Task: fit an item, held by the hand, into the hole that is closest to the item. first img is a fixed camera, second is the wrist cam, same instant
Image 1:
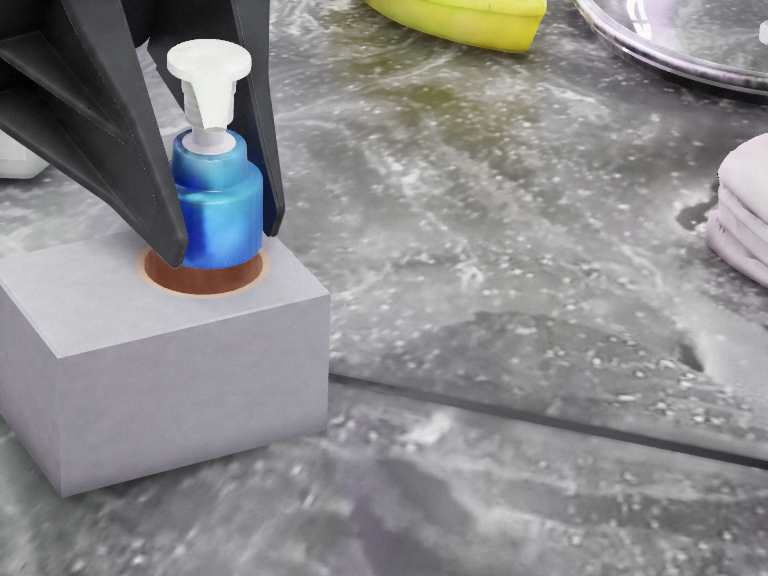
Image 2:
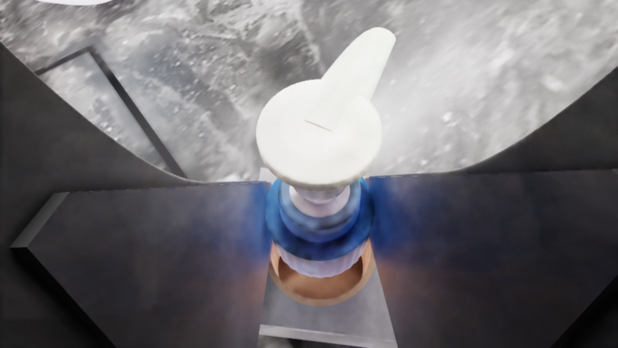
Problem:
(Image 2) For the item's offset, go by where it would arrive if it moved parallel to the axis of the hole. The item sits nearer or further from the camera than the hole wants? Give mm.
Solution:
Further, 2.9 mm.
